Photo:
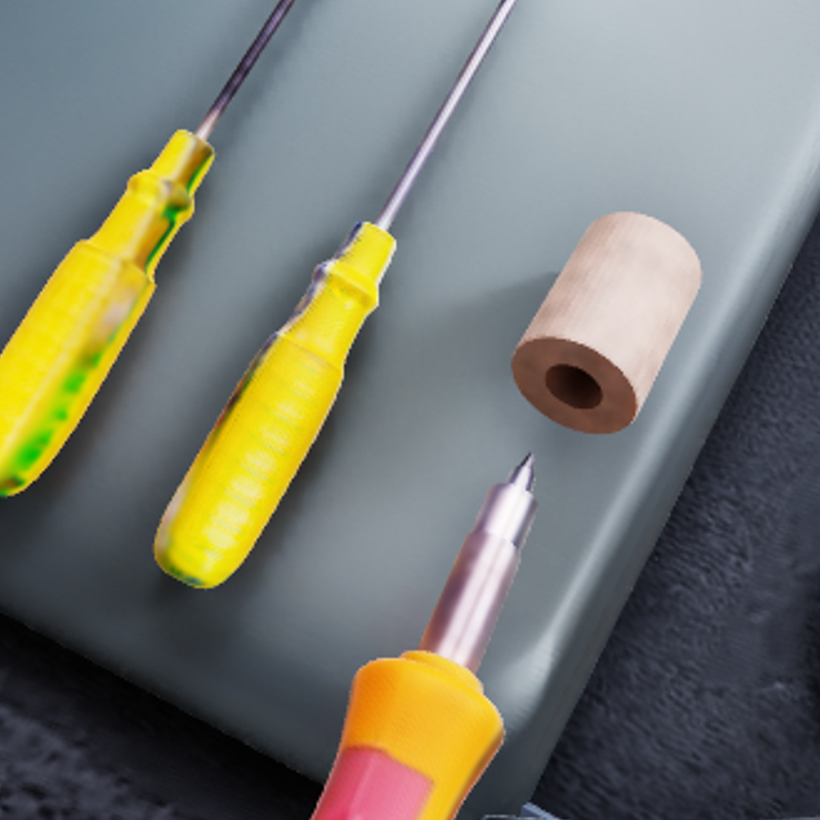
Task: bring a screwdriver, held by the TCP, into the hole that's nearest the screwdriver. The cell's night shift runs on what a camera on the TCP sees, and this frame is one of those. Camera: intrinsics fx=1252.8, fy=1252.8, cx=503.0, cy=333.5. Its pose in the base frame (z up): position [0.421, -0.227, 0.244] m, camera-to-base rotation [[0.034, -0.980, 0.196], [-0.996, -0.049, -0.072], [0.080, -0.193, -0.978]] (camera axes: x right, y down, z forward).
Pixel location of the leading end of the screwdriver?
(532, 453)
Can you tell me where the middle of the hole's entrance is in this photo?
(573, 387)
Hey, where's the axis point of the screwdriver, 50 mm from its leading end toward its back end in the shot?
(394, 789)
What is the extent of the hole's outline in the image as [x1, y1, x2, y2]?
[544, 364, 602, 409]
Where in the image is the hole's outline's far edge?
(564, 403)
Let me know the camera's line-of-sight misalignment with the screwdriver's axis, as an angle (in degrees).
57°
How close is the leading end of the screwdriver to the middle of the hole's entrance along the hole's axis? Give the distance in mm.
16.5 mm
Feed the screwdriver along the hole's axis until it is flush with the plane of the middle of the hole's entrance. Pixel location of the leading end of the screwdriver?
(576, 372)
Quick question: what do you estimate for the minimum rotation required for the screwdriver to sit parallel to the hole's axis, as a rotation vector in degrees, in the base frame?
[-2, 2, -5]
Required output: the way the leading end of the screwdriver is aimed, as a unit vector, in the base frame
[0.84, -0.34, -0.42]
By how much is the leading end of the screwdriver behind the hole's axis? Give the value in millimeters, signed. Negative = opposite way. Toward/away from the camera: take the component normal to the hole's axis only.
-3.4
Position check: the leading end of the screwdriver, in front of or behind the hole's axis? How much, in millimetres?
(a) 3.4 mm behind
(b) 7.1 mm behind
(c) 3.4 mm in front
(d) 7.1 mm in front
c
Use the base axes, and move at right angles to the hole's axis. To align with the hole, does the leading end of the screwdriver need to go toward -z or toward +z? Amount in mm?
-z, 3.1 mm
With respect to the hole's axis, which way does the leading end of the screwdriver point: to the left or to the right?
Left
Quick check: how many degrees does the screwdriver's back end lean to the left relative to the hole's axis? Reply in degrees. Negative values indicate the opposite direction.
-5
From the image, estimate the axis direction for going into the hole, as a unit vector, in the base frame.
[0.80, -0.42, -0.44]
